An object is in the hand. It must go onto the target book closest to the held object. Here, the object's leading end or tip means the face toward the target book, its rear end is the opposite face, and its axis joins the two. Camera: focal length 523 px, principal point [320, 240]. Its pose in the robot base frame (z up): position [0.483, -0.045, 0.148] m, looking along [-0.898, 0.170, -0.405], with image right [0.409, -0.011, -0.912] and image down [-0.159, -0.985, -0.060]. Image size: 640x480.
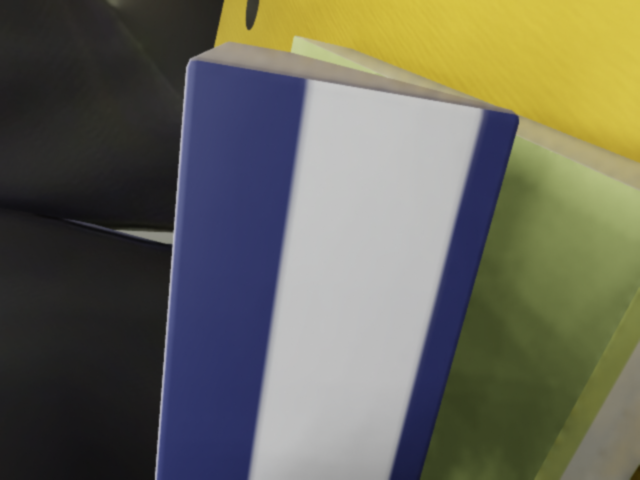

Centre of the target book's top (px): [341, 245]
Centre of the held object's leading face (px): [296, 276]
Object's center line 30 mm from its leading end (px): [216, 269]
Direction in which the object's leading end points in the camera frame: [0.98, 0.10, 0.20]
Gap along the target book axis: 34.1 mm
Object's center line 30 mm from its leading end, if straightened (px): [218, 273]
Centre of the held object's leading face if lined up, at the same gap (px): [271, 241]
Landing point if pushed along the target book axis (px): [374, 278]
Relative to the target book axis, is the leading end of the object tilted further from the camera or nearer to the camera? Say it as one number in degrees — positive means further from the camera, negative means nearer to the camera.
-12
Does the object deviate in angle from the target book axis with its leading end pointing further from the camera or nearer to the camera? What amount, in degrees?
Nearer, 12°
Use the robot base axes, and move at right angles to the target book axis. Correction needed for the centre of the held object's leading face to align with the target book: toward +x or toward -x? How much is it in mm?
-x, 29.4 mm
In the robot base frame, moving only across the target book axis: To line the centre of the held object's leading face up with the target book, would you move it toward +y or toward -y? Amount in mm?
+y, 18.2 mm
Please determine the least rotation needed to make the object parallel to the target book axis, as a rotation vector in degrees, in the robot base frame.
[4, 12, 0]
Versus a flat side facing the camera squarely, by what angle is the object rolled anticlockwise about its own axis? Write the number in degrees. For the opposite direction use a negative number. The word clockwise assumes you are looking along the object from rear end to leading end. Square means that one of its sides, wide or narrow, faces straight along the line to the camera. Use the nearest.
-24
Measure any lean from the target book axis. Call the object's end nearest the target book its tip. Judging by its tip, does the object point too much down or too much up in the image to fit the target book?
down
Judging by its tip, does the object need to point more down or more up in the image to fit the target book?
up
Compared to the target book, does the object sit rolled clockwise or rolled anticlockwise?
Anticlockwise
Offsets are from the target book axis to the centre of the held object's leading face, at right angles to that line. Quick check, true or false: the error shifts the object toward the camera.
True
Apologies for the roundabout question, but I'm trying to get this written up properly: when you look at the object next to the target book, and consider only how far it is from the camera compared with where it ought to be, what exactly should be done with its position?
Move it farther from the camera
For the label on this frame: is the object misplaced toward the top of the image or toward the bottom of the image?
Bottom
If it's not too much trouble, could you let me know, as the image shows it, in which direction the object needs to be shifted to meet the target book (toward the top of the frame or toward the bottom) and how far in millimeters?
Toward the top of the frame, 13.7 mm
